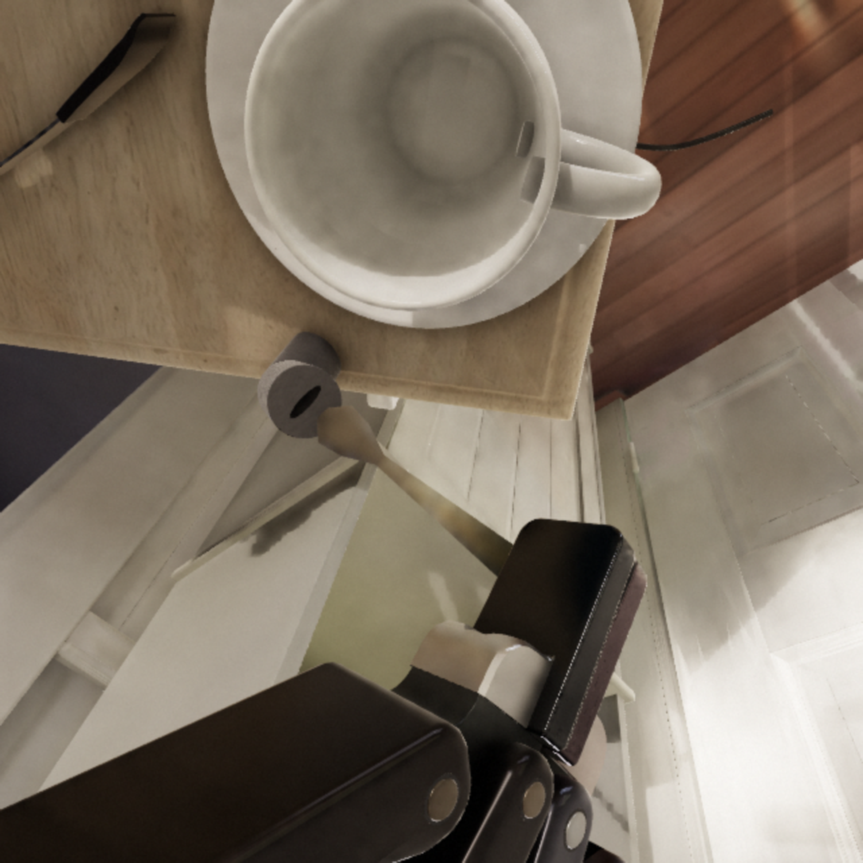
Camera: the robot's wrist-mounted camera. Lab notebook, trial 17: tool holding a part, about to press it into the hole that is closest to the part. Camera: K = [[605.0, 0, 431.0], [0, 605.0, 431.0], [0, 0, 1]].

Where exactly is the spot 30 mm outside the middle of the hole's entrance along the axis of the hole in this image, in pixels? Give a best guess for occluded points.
(317, 410)

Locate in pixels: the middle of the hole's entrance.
(305, 402)

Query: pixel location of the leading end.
(323, 414)

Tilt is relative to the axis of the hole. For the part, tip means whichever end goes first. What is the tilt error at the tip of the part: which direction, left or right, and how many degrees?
Left, 5°

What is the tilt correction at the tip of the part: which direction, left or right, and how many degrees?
Right, 5°

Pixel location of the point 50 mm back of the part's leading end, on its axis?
(366, 449)

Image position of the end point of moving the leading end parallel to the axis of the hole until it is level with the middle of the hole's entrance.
(308, 404)

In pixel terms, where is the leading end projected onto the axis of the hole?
(320, 411)

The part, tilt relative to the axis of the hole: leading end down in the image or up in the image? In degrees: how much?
up, 6 degrees

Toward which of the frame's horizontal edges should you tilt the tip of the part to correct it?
Toward the bottom edge

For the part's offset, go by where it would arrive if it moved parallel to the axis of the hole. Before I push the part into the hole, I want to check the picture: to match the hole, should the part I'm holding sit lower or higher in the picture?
higher

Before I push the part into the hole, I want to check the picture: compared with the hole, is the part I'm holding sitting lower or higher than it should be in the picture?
lower

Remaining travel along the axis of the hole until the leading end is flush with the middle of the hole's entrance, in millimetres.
Hard to tell from nearly end-on: probably 12 to 41 mm. A side view would settle it.
